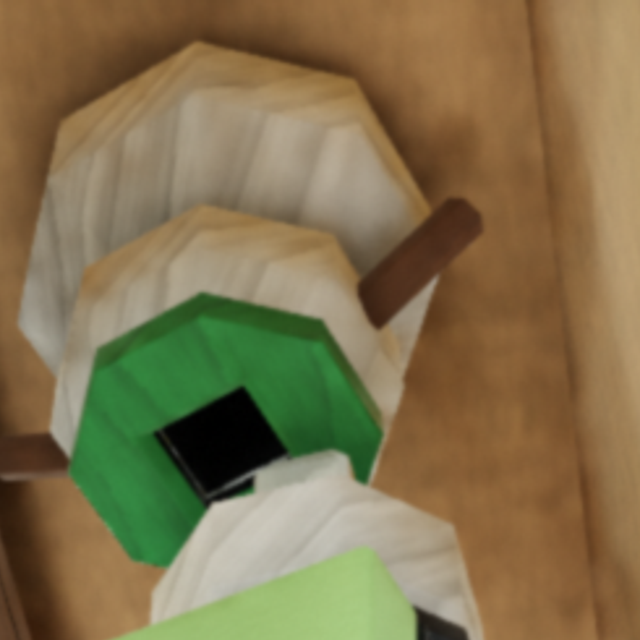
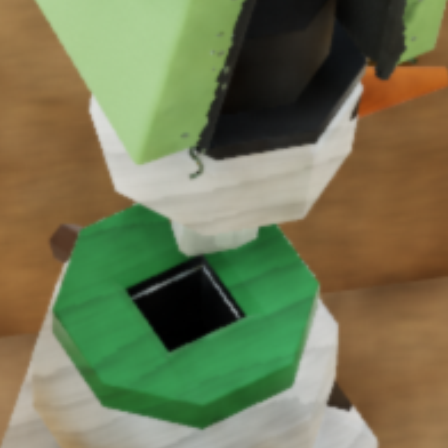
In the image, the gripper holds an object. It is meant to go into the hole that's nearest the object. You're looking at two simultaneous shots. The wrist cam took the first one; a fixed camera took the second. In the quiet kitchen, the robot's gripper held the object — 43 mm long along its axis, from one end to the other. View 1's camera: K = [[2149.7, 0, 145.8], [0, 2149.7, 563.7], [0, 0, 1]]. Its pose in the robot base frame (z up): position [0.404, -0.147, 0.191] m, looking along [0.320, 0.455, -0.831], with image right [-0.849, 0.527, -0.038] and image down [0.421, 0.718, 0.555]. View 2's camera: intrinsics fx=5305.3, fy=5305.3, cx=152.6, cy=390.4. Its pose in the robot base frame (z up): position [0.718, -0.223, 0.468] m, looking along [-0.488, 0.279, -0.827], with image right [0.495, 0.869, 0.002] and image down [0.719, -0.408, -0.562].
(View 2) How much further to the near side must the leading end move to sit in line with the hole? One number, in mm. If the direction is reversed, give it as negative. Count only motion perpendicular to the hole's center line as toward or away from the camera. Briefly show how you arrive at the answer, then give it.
View 2: leading end at (205, 231), hole at (185, 295)
View 1: leading end at (311, 480), hole at (224, 456)
Let g be the gap along the axis, d the offset away from view 2's camera, and s the offset to the right in view 2
s ≈ 1.9 mm
In view 2 it looks 6.4 mm out along the axis: 0.58 g + 0.82 d = 6.4
In view 1 it looks 7.4 mm across the axis (right is positive): 1.0 d + 0.01 s = 7.4
Solving: g = 0.6 mm, d = 7.4 mm
=> 7.4

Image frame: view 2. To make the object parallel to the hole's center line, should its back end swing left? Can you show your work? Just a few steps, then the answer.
Leading end at (205, 231)
20 mm back along its center line: (223, 112)
If it were straight, that would be at (207, 111)
The difference has a component of 15.9 px right
At about 10.23 px/mm, that's 15.9 / 10.23 = 1.6 mm
Its back end leans asin(1.6 / 20) = 5° that way, so its leading end points left
=> Yes

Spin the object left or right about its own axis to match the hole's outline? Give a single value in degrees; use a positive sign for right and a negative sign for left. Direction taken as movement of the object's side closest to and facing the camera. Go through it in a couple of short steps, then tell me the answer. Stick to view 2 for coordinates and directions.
Across its leading end, its midline runs from (173, 237) to (237, 225)
Matched to the hole, that would run from (176, 243) to (233, 219)
So it's rolled about 14° left
=> 14

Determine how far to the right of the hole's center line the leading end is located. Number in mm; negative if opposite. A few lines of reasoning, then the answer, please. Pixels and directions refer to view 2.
Leading end at (205, 231), hole at (185, 295)
Gap along the axis ≈ 0.7 mm
Pushed straight in, it lands at (205, 235)
Its miss has a component of 18.7 px right
Scale that way ≈ 9.94 px/mm
Offset = 18.7 / 9.94 = 1.9 mm
=> 1.9
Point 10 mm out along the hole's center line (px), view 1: (223, 520)
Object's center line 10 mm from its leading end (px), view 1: (314, 552)
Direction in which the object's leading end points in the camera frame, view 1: [0.04, -0.62, 0.79]
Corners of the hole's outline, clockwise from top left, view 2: (115, 279), (204, 238), (256, 311), (166, 352)
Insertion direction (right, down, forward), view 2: [0.00, 0.56, 0.83]
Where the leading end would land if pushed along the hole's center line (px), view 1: (311, 475)
